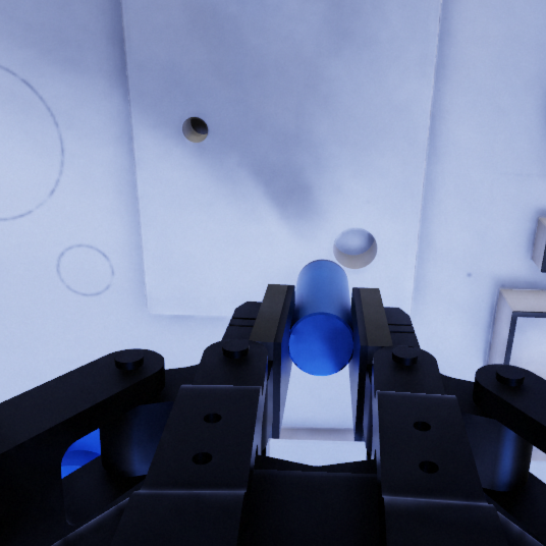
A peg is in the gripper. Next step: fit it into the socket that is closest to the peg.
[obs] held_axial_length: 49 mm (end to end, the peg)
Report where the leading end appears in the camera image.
x=322, y=283
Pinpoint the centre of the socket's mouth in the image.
x=355, y=248
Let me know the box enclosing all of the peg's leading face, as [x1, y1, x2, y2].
[296, 258, 348, 308]
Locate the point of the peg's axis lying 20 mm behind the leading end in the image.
x=321, y=304
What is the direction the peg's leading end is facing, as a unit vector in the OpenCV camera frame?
[0.00, -0.24, 0.97]
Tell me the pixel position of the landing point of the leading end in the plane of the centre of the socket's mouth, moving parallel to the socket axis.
x=323, y=233
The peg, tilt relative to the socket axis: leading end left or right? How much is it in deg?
0°
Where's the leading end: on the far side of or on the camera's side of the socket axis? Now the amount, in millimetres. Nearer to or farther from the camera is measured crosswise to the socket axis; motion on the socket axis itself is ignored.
6.8 mm to the camera's side
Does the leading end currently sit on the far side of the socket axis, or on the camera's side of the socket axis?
camera's side
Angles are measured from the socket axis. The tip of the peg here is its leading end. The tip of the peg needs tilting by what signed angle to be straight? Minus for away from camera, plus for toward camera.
+8°
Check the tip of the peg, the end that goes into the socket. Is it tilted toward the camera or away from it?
Away from it
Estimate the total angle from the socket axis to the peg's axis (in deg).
8
